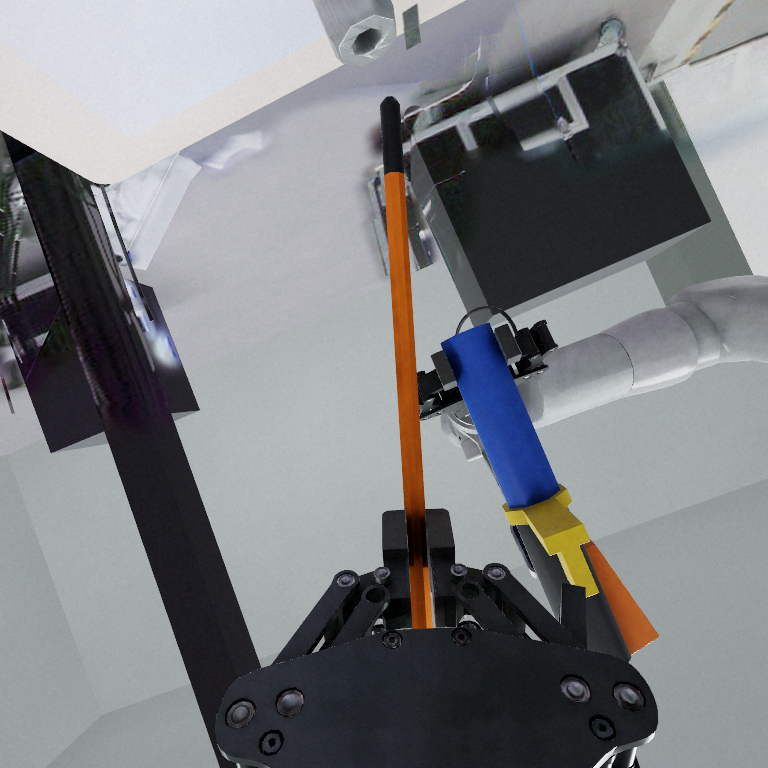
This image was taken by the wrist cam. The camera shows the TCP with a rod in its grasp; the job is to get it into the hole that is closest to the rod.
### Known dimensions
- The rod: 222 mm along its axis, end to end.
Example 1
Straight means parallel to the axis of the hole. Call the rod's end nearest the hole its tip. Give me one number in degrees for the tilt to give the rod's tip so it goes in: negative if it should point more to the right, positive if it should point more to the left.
+19°
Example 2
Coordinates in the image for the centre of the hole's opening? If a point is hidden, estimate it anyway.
[367, 42]
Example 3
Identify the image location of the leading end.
[389, 99]
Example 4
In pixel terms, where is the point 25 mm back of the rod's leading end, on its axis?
[393, 169]
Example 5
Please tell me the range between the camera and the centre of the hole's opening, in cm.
21.3 cm
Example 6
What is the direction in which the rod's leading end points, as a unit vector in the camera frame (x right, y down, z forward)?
[-0.06, -1.00, 0.04]
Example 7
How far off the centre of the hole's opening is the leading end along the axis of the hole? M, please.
0.0220 m
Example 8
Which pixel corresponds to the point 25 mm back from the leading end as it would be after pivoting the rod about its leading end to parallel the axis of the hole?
[416, 163]
